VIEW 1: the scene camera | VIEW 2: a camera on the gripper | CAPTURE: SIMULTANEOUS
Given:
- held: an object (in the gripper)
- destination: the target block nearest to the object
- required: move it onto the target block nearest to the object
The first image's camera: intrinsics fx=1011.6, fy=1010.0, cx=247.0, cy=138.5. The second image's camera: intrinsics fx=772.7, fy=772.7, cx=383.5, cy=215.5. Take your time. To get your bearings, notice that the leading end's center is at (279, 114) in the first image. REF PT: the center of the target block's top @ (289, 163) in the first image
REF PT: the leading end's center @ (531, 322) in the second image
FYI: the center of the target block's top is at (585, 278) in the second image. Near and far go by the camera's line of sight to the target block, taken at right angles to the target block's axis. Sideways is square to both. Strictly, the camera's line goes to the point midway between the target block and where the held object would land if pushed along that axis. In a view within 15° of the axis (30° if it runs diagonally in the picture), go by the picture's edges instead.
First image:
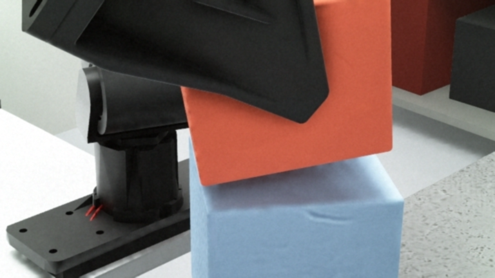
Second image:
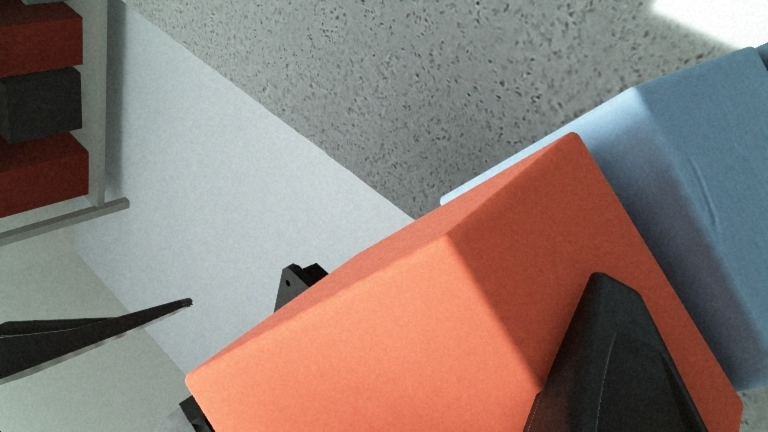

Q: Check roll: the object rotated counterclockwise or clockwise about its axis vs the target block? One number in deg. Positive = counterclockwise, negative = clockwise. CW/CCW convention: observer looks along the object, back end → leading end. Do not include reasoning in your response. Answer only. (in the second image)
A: 0
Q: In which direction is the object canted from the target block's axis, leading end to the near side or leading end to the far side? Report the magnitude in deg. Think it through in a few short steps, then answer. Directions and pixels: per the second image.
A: Leading end at (531, 322)
30 mm back along its center line: (469, 404)
If it were straight, that would be at (426, 390)
The difference has a component of 23.9 px to the near side
At about 3.94 px/mm, that's 23.9 / 3.94 = 6.1 mm
Its back end leans asin(6.1 / 30) = 12° that way, so its leading end points to the far side
So: 12° to the far side
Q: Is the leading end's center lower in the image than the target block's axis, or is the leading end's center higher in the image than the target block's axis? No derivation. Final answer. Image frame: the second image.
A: lower
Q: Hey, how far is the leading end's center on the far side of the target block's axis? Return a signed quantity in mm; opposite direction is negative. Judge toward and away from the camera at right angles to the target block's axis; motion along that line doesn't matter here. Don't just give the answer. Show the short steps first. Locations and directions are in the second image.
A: The second image: leading end at (531, 322), target block at (585, 278)
The first image: leading end at (279, 114), target block at (289, 163)
Let g be the gap along the axis, d the offset away from the second image's camera, and s the offset downward in the second image
s ≈ 1.5 mm
In the second image it looks 13.1 mm out along the axis: 0.61 g + 0.79 d - 0.01 s = 13.1
In the first image it looks 14.8 mm out along the axis: 0.9 g + 0.4 d - 0.16 s = 14.8
Solving: g = 14.2 mm, d = 5.6 mm
So: 5.6
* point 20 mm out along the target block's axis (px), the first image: (291, 102)
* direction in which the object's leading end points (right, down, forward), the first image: [0.10, 0.78, 0.62]
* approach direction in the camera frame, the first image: [-0.01, 0.91, 0.41]
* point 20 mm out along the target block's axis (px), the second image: (527, 315)
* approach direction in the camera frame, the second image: [0.70, -0.28, 0.66]
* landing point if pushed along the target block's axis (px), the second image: (571, 296)
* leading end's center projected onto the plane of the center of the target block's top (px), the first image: (278, 156)
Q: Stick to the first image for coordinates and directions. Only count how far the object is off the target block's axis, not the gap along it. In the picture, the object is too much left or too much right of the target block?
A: Too much left
